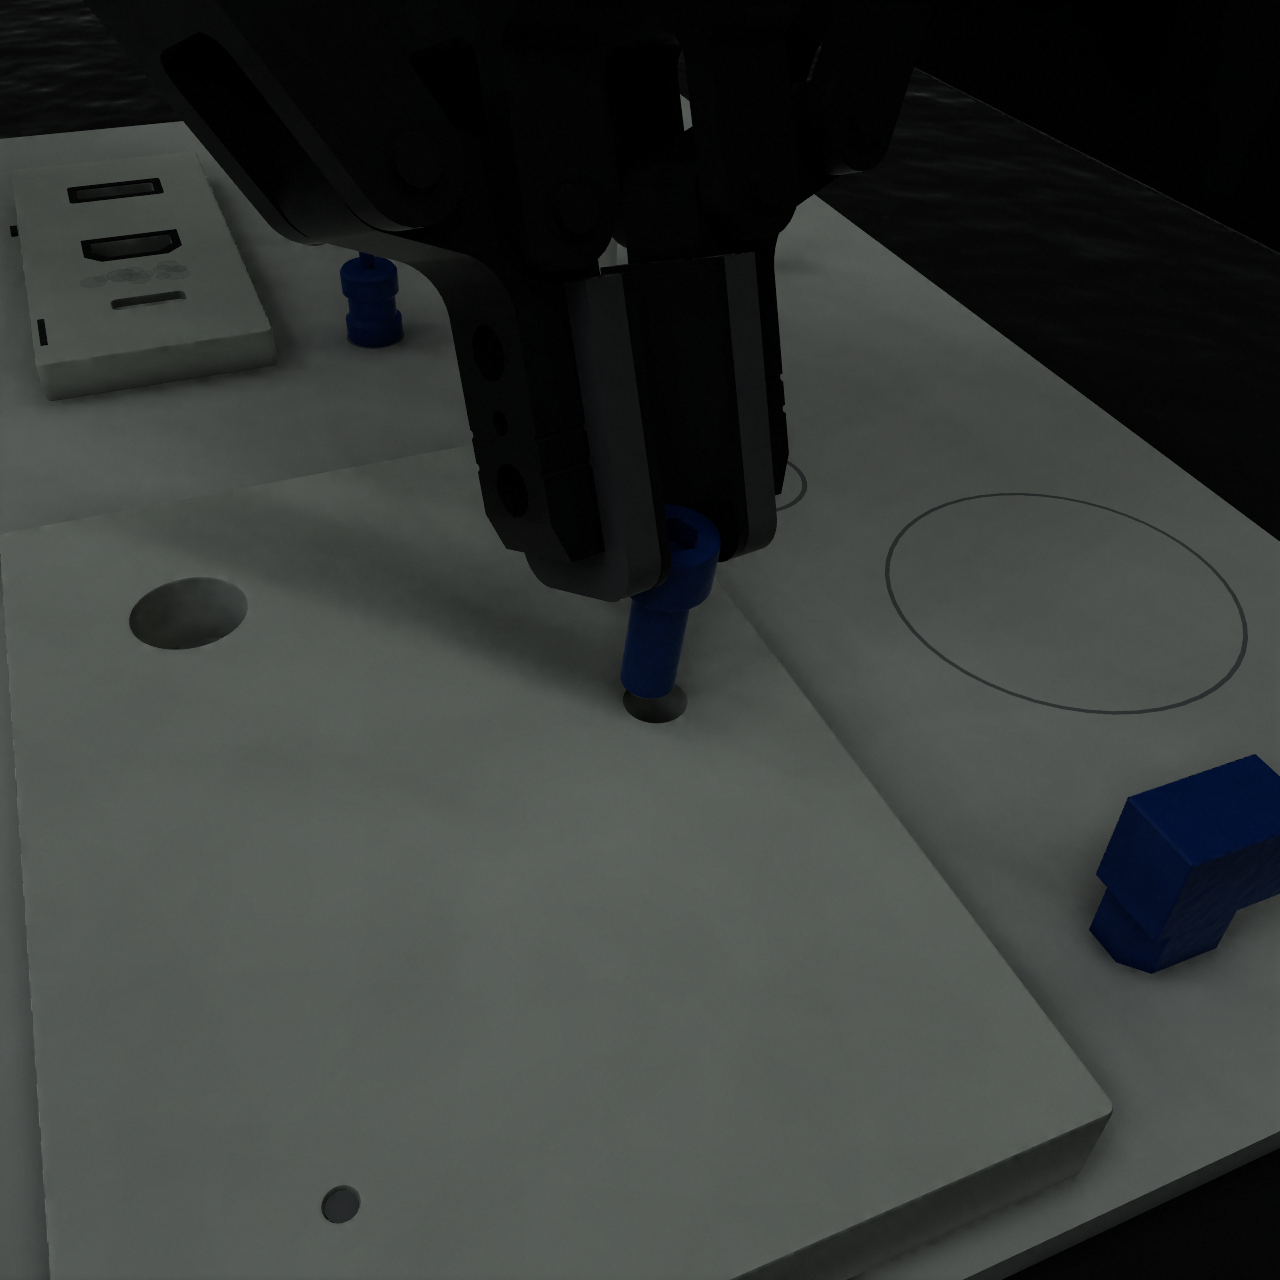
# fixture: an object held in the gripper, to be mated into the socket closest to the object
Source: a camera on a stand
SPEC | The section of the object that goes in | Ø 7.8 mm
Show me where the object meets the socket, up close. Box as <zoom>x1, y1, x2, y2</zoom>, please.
<zoom>460, 460, 790, 790</zoom>
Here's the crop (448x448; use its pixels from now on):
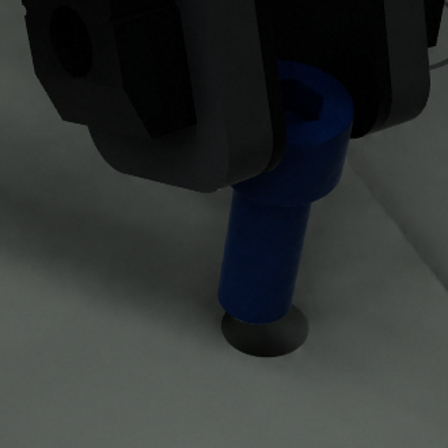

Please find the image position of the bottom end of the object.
[254, 299]

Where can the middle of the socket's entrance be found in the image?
[265, 325]

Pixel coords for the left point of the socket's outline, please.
[222, 323]

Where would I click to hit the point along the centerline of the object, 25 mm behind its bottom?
[286, 114]

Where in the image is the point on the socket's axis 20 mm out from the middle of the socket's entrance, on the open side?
[273, 174]

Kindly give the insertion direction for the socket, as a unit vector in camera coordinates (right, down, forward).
[-0.03, 0.76, 0.65]

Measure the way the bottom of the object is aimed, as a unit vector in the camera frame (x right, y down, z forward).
[-0.12, 0.71, 0.69]

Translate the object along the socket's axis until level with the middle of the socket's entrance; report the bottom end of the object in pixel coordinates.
[253, 319]

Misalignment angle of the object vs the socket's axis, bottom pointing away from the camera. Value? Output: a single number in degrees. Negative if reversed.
3.6

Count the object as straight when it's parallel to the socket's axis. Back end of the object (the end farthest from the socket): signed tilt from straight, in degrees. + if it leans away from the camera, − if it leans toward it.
-3.6°

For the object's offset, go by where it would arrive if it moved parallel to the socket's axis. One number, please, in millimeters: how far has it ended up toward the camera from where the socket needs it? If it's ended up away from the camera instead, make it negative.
-0.9 mm

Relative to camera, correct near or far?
Near

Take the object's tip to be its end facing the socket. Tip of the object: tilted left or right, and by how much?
Left by 5.0°
